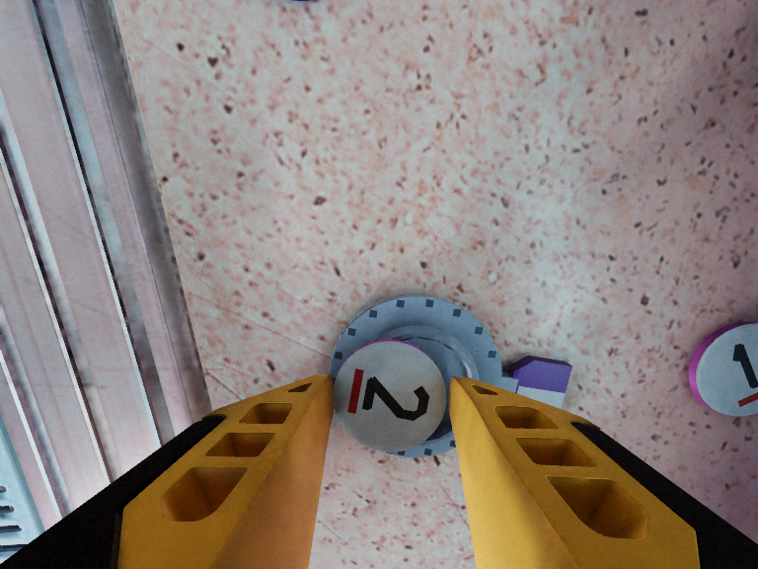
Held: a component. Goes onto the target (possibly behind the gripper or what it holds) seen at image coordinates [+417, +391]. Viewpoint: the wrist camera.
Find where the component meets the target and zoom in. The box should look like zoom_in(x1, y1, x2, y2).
zoom_in(240, 250, 530, 540)
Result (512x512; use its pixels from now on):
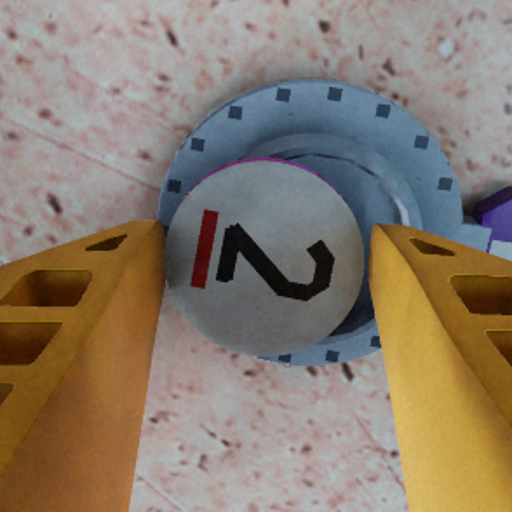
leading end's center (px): (263, 252)
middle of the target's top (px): (312, 248)
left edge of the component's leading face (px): (168, 263)
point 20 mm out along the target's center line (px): (327, 312)
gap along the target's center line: 5.1 mm
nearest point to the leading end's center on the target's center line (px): (315, 262)
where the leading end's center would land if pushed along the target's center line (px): (263, 239)
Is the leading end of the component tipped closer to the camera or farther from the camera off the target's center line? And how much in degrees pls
farther, 5 degrees
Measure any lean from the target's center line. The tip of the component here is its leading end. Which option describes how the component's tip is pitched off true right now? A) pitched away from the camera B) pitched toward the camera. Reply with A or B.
A
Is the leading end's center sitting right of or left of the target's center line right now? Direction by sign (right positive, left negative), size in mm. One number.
-10.4
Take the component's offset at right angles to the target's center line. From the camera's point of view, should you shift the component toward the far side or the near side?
The far side
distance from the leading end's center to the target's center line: 11.0 mm
